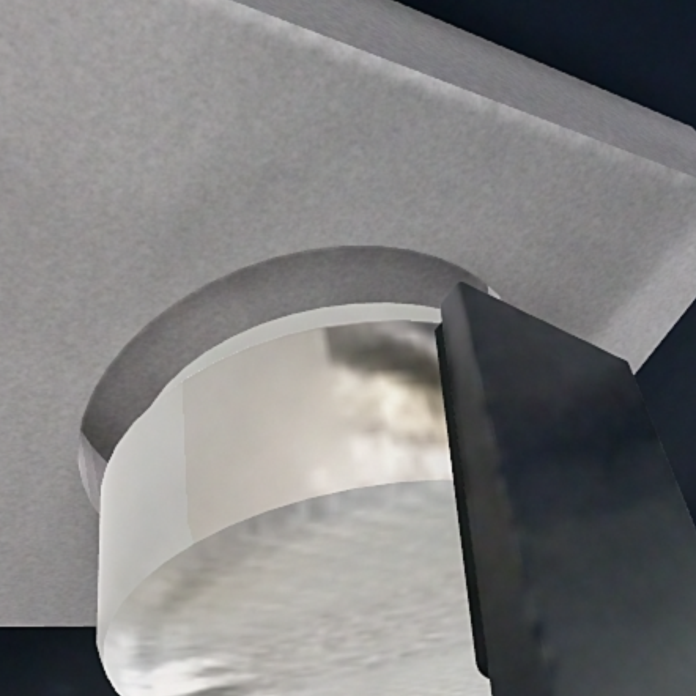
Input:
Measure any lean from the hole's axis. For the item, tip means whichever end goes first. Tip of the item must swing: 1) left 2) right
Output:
1
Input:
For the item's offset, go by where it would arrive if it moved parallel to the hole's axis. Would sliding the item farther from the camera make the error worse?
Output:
No
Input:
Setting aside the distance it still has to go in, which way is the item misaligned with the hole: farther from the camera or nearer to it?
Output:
Nearer
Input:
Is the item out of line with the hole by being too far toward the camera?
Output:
Yes
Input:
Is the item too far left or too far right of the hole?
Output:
right
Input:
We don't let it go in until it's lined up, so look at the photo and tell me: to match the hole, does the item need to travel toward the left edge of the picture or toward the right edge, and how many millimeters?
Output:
Toward the left edge, 4 mm
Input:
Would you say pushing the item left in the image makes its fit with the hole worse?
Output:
No
